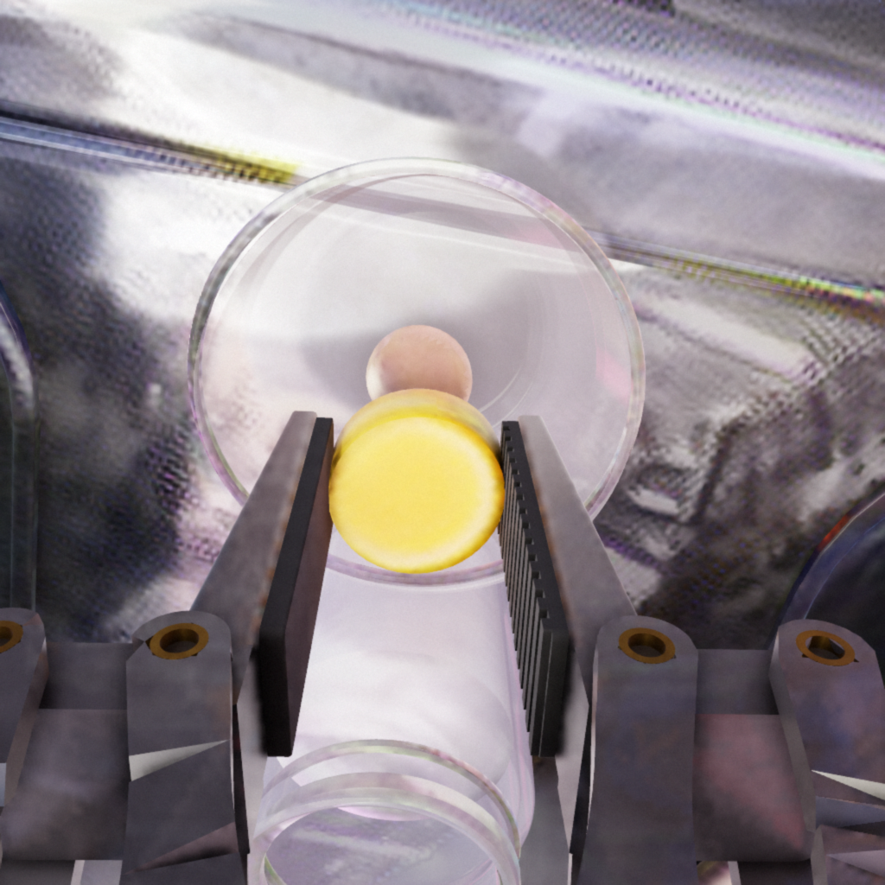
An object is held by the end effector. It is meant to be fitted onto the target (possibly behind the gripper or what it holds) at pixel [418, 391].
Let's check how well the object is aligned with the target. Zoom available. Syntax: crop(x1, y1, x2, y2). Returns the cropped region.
crop(250, 270, 530, 550)
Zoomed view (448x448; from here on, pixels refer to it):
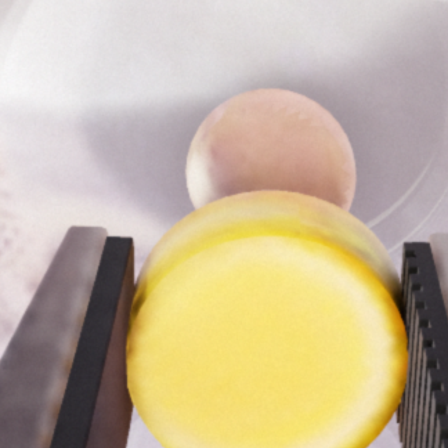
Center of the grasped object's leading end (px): x=267, y=312
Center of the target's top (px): x=269, y=194
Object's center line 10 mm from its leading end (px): x=265, y=348
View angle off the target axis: 22 deg
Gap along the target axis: 31.7 mm
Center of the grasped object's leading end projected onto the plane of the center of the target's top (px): x=281, y=210
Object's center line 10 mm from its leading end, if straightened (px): x=262, y=352
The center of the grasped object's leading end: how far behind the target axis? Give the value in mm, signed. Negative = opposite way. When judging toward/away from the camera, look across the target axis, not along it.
+2.1
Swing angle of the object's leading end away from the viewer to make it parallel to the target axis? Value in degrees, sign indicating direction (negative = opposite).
-3
